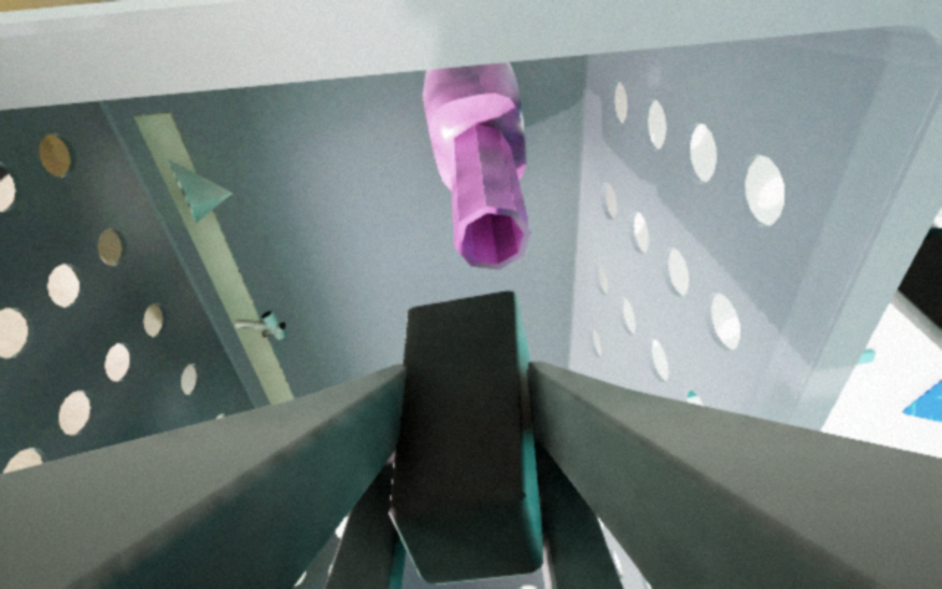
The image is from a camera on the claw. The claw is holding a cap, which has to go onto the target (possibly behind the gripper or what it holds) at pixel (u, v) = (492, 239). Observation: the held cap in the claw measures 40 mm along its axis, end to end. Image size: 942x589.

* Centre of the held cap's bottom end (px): (471, 342)
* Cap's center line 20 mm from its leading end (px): (470, 425)
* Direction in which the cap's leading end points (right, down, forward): [0.01, -0.55, 0.83]
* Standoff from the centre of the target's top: 17.6 mm
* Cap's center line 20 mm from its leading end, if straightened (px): (478, 434)
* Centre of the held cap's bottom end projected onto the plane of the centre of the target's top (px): (467, 282)
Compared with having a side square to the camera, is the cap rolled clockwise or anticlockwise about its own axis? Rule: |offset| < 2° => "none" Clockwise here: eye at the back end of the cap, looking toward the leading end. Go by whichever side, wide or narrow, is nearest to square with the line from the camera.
Anticlockwise
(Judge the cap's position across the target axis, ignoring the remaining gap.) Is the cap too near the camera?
No
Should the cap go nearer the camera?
Yes
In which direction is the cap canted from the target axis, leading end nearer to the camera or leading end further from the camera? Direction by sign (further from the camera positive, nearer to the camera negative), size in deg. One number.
+6
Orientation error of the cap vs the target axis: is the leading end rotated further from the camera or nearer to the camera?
Further
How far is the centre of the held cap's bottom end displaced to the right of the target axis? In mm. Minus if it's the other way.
-5.9
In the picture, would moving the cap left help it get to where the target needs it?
No
